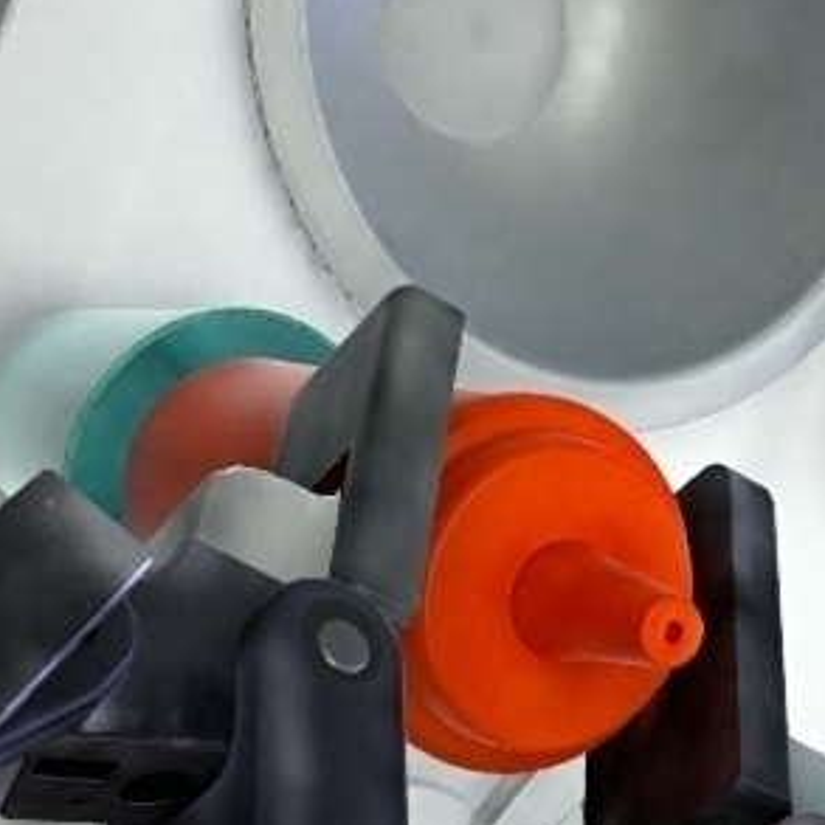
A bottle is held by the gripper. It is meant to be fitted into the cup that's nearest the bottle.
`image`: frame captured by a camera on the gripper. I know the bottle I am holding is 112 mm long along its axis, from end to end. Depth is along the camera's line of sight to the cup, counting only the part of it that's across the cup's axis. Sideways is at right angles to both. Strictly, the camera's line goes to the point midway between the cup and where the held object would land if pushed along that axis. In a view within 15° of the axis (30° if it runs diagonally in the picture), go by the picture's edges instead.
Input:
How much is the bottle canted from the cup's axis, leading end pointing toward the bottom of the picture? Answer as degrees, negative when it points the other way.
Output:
1
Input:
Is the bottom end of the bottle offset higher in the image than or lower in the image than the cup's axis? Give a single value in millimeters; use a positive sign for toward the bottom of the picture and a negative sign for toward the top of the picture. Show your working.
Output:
Leading end at [246, 485], cup at [234, 483]
Gap along the axis ≈ 3.7 mm
Pushed straight in, it lands at [236, 481]
Its miss has a component of 3.4 px toward the top of the picture
Scale that way ≈ 7.26 px/mm
Offset = 3.4 / 7.26 = 0.5 mm
Answer: -0.5
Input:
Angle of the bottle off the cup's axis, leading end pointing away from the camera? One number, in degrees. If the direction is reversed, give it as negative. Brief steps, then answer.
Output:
Leading end at [246, 485]
50 mm back along its center line: [381, 534]
If it were straight, that would be at [420, 562]
The difference has a component of 45.5 px nearer to the camera
At about 7.8 px/mm, that's 45.5 / 7.8 = 5.8 mm
Its tail end leans asin(5.8 / 50) = 7° that way, so its leading end points further from the camera
Answer: 7
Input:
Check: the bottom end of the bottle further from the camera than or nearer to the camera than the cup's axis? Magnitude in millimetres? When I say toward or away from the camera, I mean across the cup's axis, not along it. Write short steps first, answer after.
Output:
Leading end at [246, 485], cup at [234, 483]
Gap along the axis ≈ 3.7 mm
Pushed straight in, it lands at [236, 481]
Its miss has a component of 0.9 px further from the camera
Scale that way ≈ 6.62 px/mm
Offset = 0.9 / 6.62 = 0.1 mm
Answer: Further, 0.1 mm
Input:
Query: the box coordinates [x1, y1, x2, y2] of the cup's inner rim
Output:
[70, 316, 383, 647]
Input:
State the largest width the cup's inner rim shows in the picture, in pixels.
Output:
336 px
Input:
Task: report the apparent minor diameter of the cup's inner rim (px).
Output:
304 px
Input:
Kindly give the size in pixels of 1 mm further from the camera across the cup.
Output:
6.6
